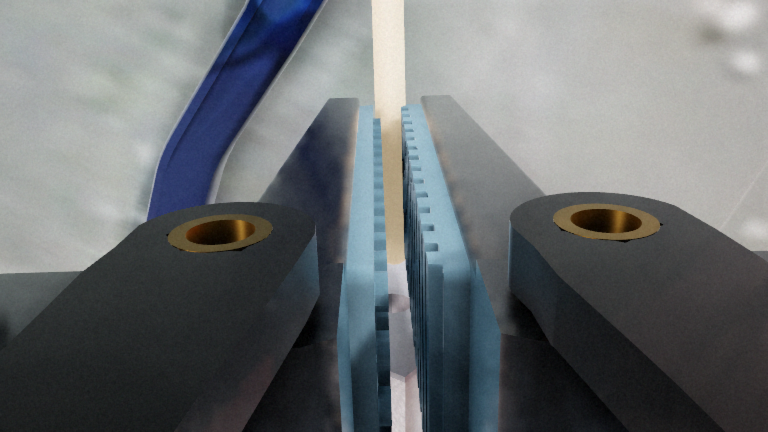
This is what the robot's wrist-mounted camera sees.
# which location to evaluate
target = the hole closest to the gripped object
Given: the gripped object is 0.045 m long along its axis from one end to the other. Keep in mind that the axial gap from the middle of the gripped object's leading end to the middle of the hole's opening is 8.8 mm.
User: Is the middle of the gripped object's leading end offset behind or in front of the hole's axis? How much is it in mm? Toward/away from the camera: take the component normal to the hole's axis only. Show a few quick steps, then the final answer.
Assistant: Leading end at [394, 261], hole at [392, 303]
Gap along the axis ≈ 8.8 mm
Pushed straight in, it lands at [394, 311]
Its miss has a component of 8.0 px toward the viewer
Scale that way ≈ 2.92 px/mm
Offset = 8.0 / 2.92 = 2.7 mm
Final answer: In front, 2.7 mm
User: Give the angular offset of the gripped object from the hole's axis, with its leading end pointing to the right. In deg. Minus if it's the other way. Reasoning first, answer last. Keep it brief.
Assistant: Leading end at [394, 261]
30 mm back along its center line: [389, 67]
If it were straight, that would be at [392, 69]
The difference has a component of 3.2 px to the left
At about 6.96 px/mm, that's 3.2 / 6.96 = 0.5 mm
Its tail end leans asin(0.5 / 30) = 1° that way, so its leading end points to the right
Final answer: 1
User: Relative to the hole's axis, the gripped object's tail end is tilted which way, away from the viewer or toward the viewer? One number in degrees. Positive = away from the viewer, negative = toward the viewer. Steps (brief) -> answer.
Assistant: If it were straight, the gripped object would be seen about 65° from end-on
It's seen about 69° from end-on
Its tail end leans 69 - 65 = 4° away from the viewer, so its leading end points toward the viewer
Final answer: 4
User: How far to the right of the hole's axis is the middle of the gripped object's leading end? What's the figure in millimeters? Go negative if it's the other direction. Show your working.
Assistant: Leading end at [394, 261], hole at [392, 303]
Gap along the axis ≈ 8.8 mm
Pushed straight in, it lands at [394, 311]
Its miss has a component of 2.6 px to the right
Scale that way ≈ 6.13 px/mm
Offset = 2.6 / 6.13 = 0.4 mm
Final answer: 0.4
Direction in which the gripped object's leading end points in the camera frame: [0.03, 0.95, 0.30]
